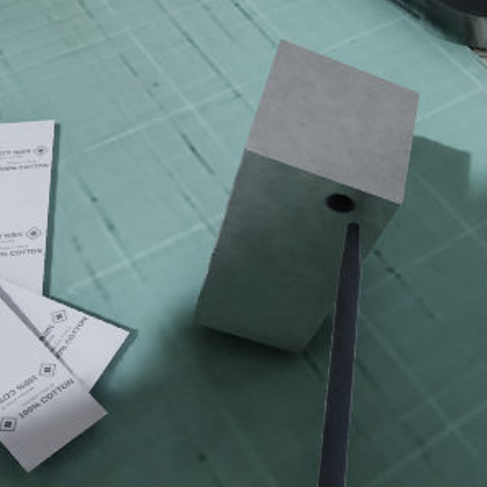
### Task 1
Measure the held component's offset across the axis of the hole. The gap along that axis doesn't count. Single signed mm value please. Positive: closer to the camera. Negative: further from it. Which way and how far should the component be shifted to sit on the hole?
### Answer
3.2
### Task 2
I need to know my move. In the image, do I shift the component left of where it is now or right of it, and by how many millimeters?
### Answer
Left of it, 3.7 mm
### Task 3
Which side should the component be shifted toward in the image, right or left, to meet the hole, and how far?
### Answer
Left, 3.7 mm
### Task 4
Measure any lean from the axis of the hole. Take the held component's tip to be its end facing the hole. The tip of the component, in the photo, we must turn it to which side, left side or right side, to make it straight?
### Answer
right
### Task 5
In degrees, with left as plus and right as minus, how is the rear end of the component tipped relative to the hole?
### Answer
-5°
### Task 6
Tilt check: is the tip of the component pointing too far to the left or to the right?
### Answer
left
